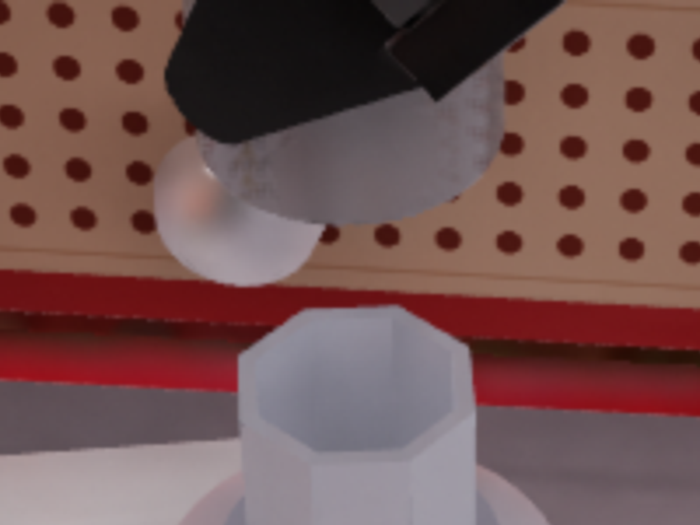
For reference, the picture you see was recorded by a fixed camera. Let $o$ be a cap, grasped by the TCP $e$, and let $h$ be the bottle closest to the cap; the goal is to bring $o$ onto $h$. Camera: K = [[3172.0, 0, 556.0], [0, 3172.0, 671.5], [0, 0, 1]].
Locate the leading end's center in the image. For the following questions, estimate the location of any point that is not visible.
(351, 134)

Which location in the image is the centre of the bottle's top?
(356, 383)

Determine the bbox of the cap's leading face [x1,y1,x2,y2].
[197, 43, 505, 232]

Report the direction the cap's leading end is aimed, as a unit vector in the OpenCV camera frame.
[0.00, 0.69, 0.73]

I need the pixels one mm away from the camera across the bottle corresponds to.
8.3

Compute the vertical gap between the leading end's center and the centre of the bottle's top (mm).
13 mm

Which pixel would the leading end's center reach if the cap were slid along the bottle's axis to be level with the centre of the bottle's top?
(355, 262)

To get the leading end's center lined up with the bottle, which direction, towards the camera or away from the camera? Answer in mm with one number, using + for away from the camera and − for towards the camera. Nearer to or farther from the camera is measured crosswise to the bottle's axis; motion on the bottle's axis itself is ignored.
-15

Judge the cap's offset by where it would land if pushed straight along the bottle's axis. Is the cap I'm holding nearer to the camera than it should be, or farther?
It's farther than it should be.
